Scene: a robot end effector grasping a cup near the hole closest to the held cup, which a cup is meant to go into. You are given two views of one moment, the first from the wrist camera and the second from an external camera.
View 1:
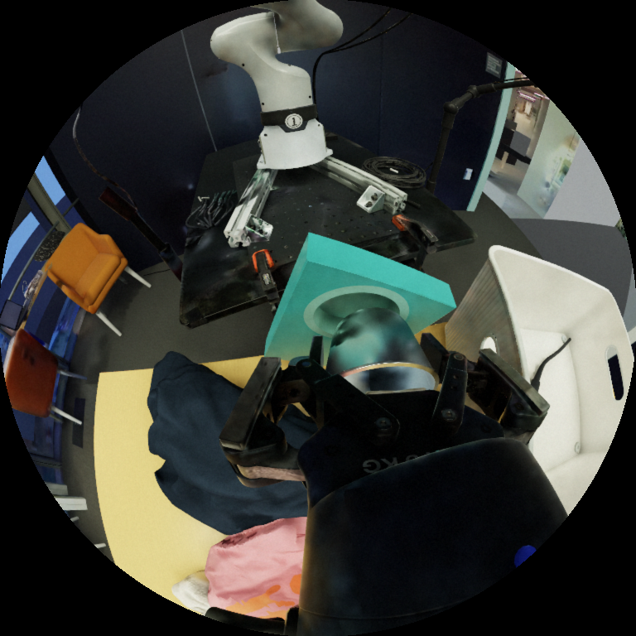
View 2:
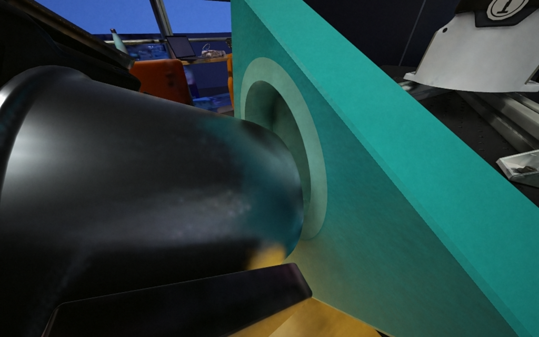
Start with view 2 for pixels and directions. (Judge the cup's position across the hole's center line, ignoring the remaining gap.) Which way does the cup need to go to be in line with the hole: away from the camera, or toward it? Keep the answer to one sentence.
It needs to go away from the camera.

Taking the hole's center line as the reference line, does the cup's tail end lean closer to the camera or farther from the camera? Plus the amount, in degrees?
closer, 11°

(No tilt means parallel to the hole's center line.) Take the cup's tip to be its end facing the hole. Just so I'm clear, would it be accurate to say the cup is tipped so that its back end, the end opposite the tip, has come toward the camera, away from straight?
Yes

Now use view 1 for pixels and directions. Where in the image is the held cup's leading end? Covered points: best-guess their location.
(370, 332)

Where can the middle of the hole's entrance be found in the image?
(356, 318)

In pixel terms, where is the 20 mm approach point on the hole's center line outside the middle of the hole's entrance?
(358, 342)

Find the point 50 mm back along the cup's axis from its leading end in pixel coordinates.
(378, 388)

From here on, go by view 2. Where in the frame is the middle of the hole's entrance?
(268, 156)

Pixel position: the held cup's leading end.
(265, 191)

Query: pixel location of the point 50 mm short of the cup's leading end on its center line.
(127, 213)

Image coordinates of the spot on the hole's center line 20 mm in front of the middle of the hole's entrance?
(228, 168)

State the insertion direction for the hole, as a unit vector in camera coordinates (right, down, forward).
[0.90, -0.29, 0.33]

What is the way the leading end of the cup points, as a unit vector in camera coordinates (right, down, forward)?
[0.87, -0.07, 0.49]

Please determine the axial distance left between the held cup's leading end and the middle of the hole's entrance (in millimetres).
7.4 mm

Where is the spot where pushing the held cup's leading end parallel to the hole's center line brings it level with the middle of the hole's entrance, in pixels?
(279, 186)

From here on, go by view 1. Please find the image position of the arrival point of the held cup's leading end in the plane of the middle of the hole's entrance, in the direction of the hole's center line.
(369, 324)

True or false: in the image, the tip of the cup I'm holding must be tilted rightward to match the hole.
True

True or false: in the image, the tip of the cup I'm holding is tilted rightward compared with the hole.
False

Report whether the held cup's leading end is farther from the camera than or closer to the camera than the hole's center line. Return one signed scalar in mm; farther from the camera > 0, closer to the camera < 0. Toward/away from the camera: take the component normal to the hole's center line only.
11.8

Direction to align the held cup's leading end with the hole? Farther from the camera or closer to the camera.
closer
